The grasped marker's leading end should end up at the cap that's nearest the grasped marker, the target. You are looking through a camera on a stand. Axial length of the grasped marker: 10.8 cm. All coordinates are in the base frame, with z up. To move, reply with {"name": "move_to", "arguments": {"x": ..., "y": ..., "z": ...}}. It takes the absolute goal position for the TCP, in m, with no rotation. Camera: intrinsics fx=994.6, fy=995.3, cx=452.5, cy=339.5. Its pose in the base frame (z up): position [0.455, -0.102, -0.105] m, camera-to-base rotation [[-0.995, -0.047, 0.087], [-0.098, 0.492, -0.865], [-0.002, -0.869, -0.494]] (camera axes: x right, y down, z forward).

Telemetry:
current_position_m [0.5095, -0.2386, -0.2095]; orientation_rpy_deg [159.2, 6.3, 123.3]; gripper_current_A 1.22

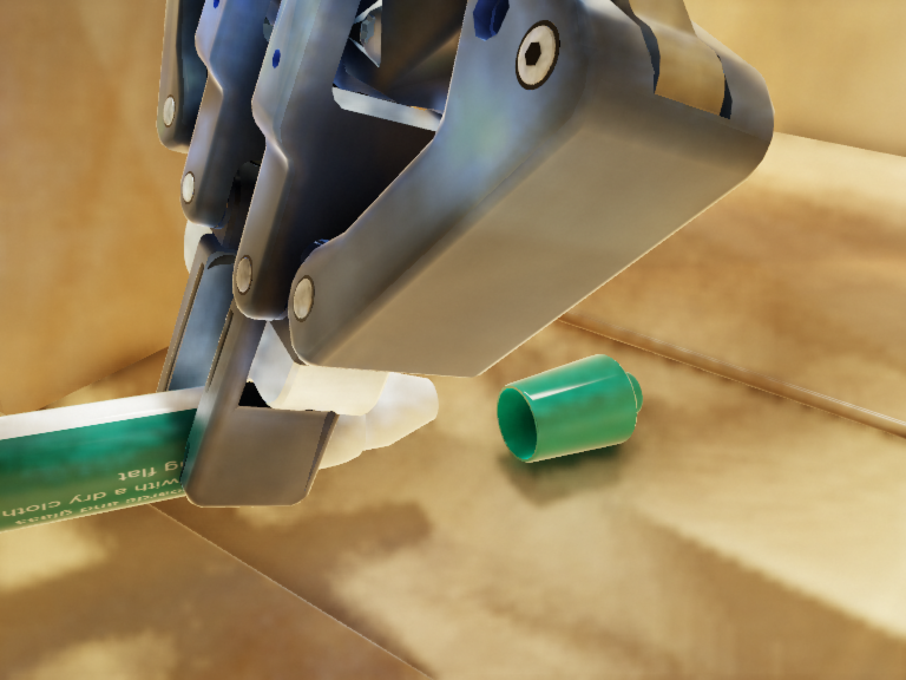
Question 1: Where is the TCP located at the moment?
[0.5095, -0.2386, -0.2095]
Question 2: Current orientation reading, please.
[159.2, 6.3, 123.3]
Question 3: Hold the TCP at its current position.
{"name": "move_to", "arguments": {"x": 0.5095, "y": -0.2386, "z": -0.2095}}
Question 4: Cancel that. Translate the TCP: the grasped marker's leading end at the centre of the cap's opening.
{"name": "move_to", "arguments": {"x": 0.4927, "y": -0.2453, "z": -0.2186}}
